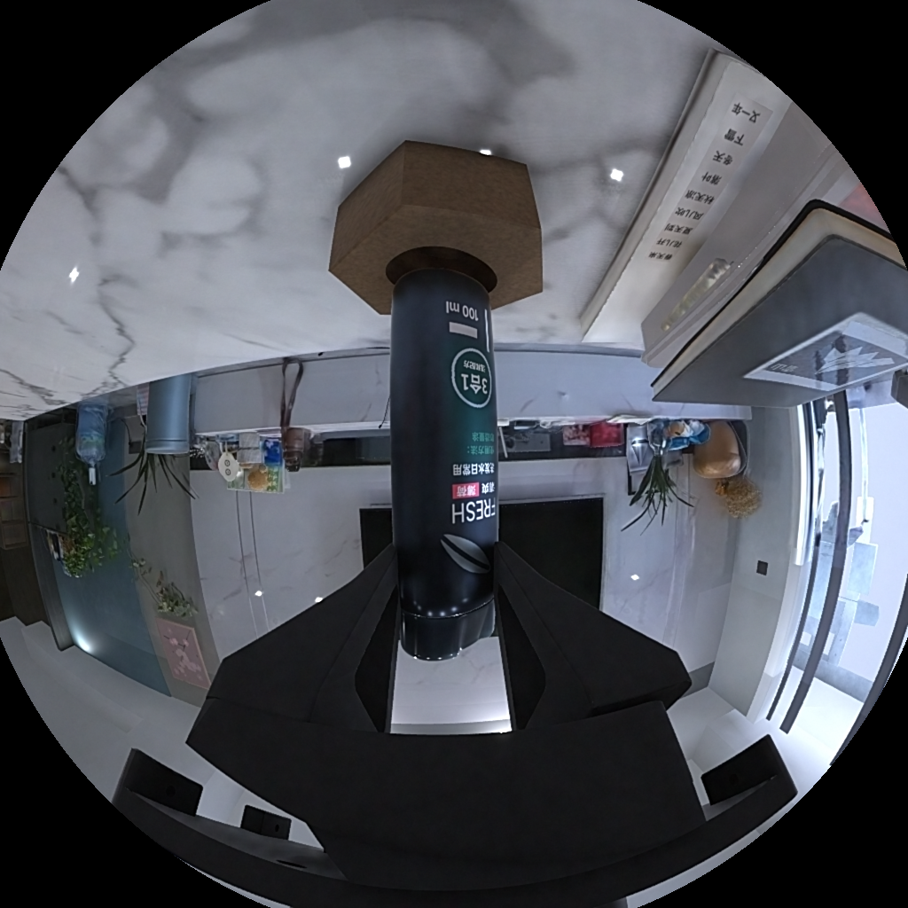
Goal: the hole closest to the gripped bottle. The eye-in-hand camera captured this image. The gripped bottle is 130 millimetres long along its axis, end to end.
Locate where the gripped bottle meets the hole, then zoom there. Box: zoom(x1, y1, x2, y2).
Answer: zoom(110, 110, 670, 670)
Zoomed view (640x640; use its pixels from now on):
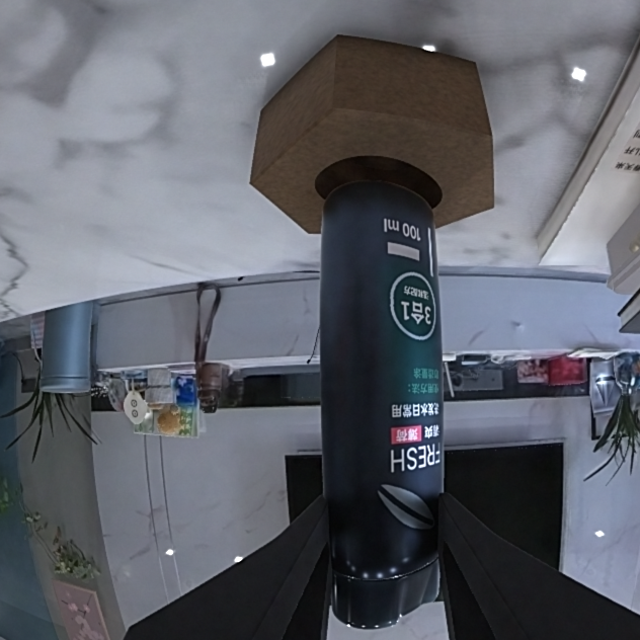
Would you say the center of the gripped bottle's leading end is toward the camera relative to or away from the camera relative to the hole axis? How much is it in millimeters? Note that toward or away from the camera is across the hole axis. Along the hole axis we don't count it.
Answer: Away, 3.6 mm
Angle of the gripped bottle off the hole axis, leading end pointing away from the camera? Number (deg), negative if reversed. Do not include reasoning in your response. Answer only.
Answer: -1
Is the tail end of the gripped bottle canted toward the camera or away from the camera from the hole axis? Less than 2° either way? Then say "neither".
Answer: neither
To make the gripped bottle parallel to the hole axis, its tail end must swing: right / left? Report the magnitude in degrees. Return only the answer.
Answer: Right, 1°
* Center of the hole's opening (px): [380, 191]
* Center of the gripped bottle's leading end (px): [380, 202]
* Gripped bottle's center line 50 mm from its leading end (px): [382, 354]
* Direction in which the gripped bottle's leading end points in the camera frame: [-0.02, -1.00, 0.01]
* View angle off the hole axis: 58°
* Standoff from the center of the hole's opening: 1.9 mm
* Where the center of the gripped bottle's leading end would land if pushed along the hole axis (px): [379, 197]
